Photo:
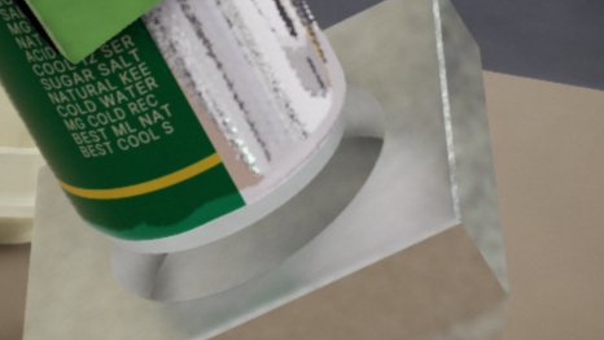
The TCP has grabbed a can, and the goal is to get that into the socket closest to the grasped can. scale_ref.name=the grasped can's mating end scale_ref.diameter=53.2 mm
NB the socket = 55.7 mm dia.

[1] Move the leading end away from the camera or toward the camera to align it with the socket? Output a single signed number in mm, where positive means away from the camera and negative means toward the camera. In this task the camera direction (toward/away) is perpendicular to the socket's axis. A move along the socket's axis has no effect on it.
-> -4
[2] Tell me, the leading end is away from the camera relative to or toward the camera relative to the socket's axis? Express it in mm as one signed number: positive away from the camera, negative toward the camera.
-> 4
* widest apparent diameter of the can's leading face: 272 px
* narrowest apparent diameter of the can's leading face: 123 px
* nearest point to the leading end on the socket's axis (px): (235, 173)
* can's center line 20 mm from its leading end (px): (174, 79)
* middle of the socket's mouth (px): (246, 189)
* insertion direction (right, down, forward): [0.49, 0.72, 0.50]
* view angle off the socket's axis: 61 degrees
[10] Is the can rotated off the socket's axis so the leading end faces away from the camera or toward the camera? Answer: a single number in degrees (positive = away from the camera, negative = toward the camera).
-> -2
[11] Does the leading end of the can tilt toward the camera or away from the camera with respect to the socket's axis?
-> toward
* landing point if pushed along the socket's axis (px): (235, 183)
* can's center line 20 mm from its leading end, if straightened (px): (168, 85)
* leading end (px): (225, 168)
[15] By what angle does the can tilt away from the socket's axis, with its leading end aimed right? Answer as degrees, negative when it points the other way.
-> -4
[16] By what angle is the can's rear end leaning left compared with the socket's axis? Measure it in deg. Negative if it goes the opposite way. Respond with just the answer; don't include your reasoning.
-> -4
